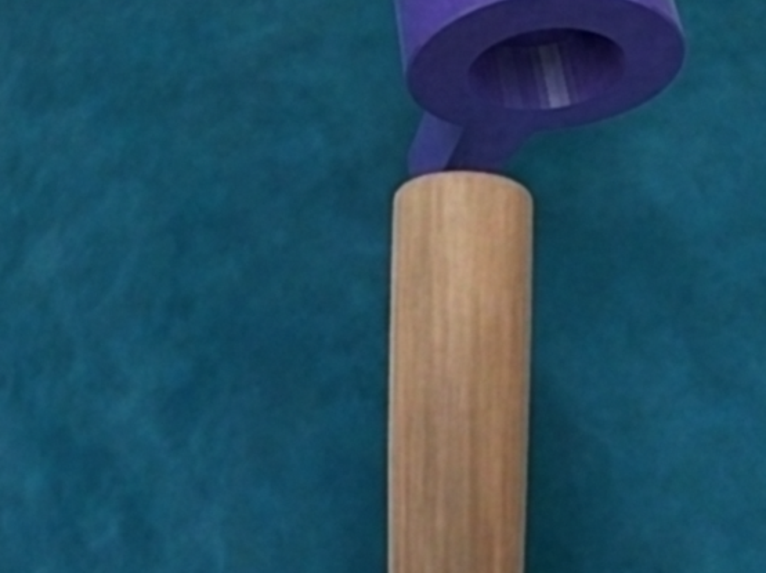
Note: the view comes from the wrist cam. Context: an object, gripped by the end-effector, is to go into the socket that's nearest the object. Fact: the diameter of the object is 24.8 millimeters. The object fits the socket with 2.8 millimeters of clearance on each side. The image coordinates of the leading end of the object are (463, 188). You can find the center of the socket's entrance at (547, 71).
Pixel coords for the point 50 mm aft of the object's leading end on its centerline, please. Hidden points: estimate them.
(458, 456)
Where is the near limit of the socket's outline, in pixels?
(545, 28)
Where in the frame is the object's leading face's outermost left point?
(398, 190)
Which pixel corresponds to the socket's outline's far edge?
(549, 108)
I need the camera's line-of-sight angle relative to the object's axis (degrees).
72°
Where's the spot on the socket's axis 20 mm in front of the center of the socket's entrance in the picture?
(564, 158)
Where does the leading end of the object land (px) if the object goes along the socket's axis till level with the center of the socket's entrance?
(448, 85)
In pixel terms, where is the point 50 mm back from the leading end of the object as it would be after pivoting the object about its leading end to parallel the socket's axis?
(500, 454)
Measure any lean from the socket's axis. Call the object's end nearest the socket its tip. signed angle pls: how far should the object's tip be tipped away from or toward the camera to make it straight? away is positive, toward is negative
+5°
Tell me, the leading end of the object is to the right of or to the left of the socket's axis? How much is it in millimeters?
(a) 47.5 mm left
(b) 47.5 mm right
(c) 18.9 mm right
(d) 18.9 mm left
d
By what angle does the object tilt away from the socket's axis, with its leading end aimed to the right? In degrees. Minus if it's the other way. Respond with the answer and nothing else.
9
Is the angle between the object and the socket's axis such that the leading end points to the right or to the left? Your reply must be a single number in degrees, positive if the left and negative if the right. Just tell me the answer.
-9
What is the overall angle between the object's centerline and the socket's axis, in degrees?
11°
